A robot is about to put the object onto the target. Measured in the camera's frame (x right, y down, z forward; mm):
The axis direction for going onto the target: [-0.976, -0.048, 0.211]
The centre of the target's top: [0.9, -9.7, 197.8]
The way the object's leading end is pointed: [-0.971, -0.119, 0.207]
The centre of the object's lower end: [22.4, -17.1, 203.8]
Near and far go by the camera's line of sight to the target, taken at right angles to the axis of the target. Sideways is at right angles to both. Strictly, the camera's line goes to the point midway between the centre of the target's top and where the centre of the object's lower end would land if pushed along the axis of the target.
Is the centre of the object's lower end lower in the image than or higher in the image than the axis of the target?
Higher
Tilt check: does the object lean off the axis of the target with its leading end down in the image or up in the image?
Up
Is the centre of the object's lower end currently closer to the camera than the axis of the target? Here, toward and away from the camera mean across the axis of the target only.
No
